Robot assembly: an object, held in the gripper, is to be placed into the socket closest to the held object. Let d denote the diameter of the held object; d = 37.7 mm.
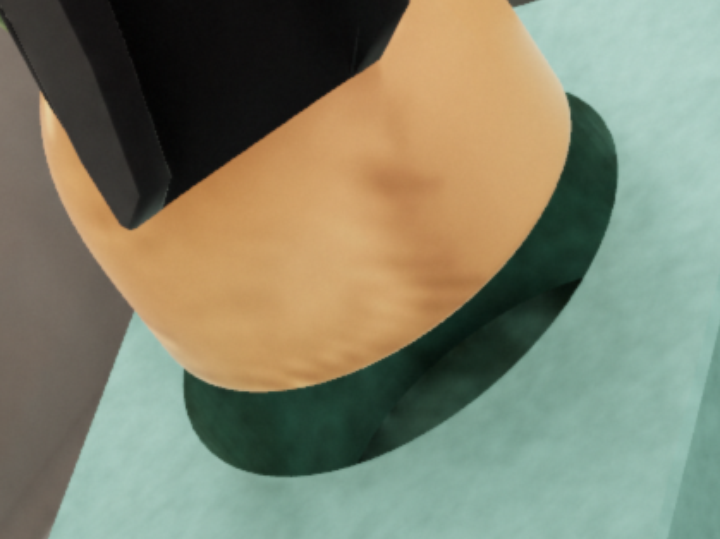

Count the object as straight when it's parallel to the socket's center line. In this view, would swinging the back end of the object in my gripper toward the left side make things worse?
No
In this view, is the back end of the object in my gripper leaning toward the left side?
No
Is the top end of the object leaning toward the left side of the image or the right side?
Right side
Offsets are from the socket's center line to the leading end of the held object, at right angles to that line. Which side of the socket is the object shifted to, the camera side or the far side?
The far side, 2 mm.
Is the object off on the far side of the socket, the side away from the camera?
Yes
